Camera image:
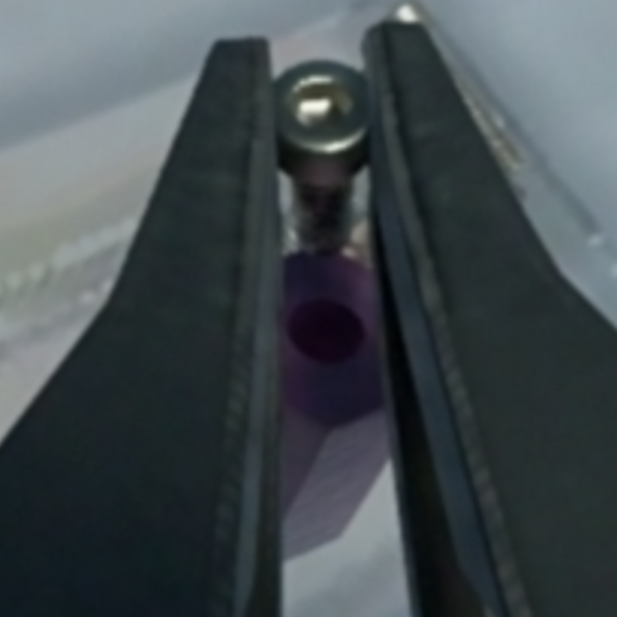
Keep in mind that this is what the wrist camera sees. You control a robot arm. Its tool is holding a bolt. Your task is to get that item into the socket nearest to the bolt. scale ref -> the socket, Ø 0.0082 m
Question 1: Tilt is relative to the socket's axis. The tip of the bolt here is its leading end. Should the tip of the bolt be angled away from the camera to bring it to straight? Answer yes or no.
no
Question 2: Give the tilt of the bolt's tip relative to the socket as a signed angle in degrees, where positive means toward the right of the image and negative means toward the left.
+8°
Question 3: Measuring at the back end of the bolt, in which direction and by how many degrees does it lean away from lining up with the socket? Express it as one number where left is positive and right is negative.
+8°
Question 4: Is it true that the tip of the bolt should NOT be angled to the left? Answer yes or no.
no
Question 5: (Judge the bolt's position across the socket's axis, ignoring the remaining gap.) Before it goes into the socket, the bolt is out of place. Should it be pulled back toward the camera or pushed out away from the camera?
Pulled back
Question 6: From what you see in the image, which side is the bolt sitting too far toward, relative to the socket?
The left
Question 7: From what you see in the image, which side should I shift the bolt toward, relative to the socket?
The right
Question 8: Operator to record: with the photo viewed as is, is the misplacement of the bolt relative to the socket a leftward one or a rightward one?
Leftward
